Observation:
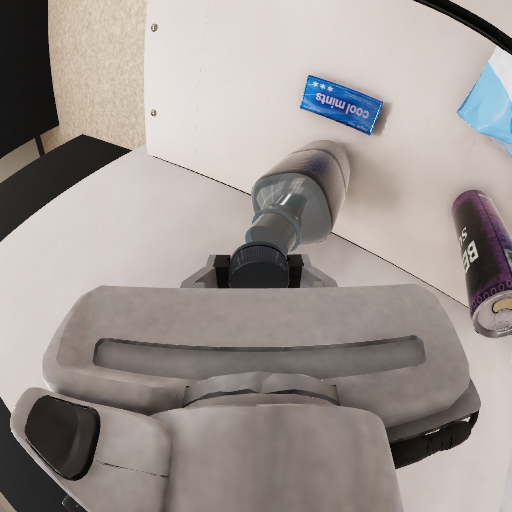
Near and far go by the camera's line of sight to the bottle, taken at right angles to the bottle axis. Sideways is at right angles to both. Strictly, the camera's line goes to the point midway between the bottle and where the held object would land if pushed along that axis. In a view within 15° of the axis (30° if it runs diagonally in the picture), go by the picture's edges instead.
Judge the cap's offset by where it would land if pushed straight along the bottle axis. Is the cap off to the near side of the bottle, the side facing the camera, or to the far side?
far

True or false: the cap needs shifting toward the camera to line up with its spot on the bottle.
True

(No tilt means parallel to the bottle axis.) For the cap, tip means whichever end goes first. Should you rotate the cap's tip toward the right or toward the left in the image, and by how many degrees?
Toward the right, 22°

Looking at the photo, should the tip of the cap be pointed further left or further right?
It should be pointed further right.

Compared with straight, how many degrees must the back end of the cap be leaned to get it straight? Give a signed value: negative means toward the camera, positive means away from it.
+16°

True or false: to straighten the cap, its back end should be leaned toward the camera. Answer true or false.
false

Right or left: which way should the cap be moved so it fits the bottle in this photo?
left

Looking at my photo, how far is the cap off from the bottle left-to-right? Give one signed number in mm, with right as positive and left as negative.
+3.5 mm

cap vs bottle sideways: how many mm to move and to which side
3.5 mm, left
